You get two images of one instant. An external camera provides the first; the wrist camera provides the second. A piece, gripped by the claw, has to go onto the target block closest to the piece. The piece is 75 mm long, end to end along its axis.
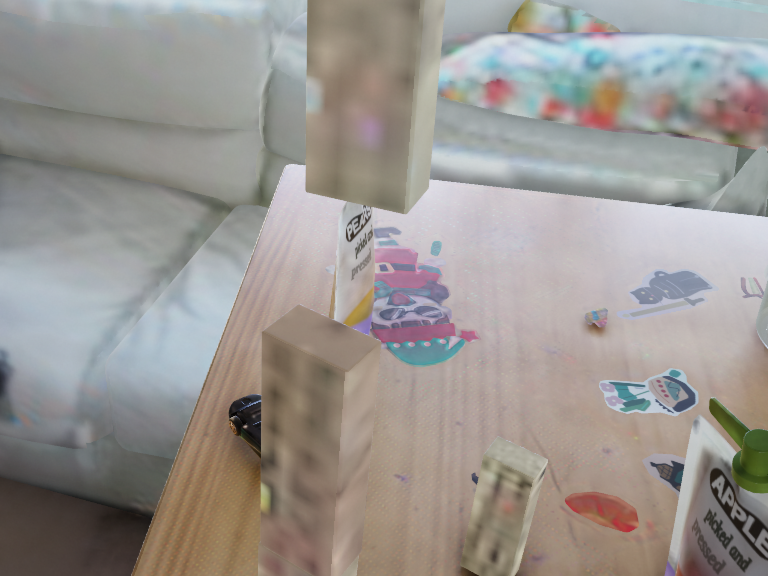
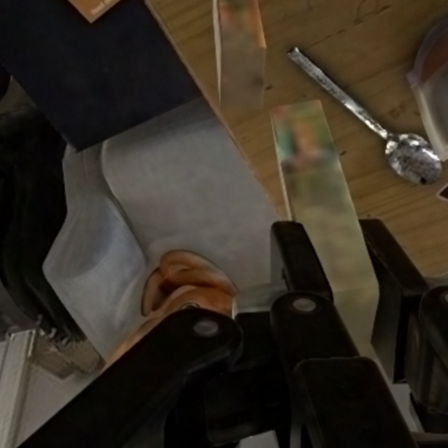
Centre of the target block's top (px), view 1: (321, 335)
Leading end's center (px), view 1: (367, 191)
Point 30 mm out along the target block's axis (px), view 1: (327, 226)
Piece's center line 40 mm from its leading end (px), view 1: (375, 15)
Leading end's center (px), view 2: (298, 137)
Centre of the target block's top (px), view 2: (242, 80)
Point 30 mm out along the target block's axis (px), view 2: (248, 132)
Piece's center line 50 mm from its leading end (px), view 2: (327, 249)
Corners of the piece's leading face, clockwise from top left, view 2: (269, 107), (319, 98), (326, 165), (279, 173)
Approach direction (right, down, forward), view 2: [0.00, -0.65, 0.76]
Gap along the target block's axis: 32.6 mm
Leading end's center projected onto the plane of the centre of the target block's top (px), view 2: (286, 80)
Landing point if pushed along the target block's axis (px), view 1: (358, 306)
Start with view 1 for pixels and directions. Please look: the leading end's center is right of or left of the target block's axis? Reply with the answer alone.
Right
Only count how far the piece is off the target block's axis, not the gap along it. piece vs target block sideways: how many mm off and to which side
8.3 mm, right
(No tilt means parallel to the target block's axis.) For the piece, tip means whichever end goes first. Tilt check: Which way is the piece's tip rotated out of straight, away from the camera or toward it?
The tip is rotated 2° toward the camera.
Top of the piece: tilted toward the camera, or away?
Away
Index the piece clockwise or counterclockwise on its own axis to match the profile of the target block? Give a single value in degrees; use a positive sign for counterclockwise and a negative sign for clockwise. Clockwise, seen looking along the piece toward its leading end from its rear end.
-10
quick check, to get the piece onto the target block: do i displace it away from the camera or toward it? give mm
toward the camera, 12.7 mm
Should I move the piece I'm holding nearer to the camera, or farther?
I should move it nearer.
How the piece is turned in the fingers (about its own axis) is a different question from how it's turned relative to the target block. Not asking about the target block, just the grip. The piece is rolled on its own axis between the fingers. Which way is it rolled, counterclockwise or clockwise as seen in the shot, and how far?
Counterclockwise, 11°
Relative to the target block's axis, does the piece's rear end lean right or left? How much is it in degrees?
Left, 2°
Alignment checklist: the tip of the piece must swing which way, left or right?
left
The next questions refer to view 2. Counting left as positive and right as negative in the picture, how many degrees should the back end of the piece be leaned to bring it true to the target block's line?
2°
